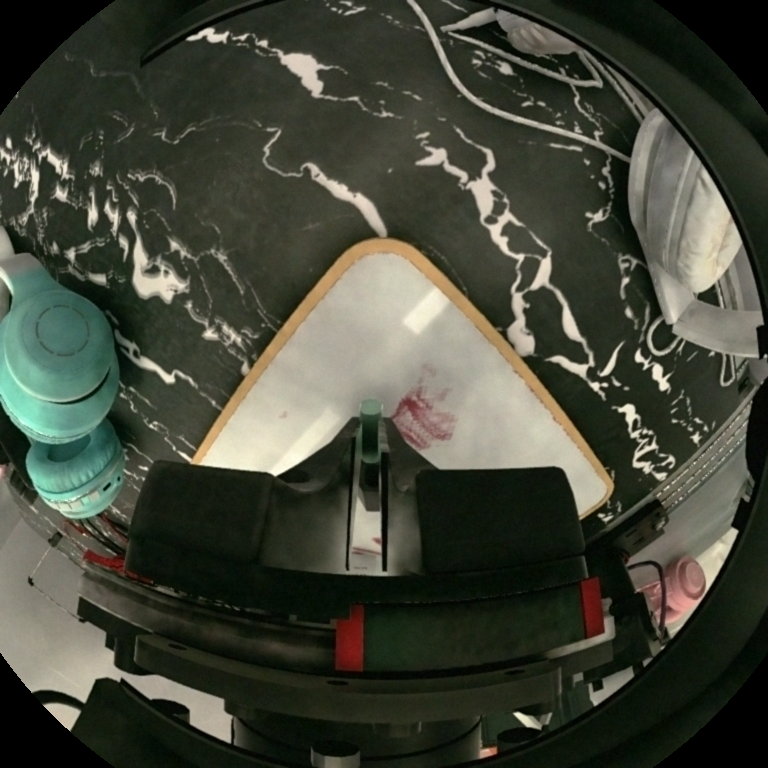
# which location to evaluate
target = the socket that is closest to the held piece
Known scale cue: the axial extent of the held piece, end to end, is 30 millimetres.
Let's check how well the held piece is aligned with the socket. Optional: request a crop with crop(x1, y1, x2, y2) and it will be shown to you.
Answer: crop(320, 380, 450, 510)
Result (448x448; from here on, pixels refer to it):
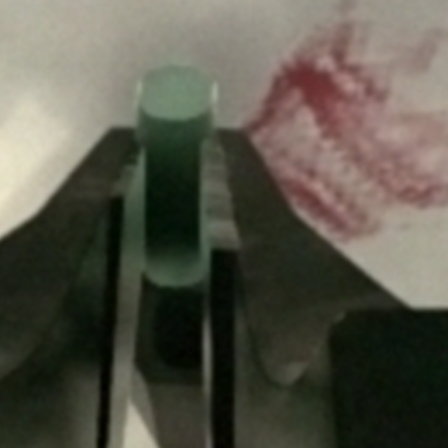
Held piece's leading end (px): (176, 258)
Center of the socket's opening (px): (187, 328)
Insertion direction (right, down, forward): [0.04, 0.71, 0.70]
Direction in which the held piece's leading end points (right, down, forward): [-0.02, 0.85, 0.52]
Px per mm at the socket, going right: 6.3
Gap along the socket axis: 20.9 mm
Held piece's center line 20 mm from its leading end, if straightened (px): (165, 174)
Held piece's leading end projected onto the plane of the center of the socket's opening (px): (184, 328)
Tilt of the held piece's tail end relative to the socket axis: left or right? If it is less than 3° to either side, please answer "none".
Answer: Right
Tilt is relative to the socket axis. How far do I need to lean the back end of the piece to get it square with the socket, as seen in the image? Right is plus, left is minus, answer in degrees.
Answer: -5.0°
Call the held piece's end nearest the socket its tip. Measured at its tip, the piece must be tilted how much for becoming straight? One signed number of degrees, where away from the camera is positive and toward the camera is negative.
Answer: +12.5°
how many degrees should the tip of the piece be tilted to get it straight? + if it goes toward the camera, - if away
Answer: -12.5°
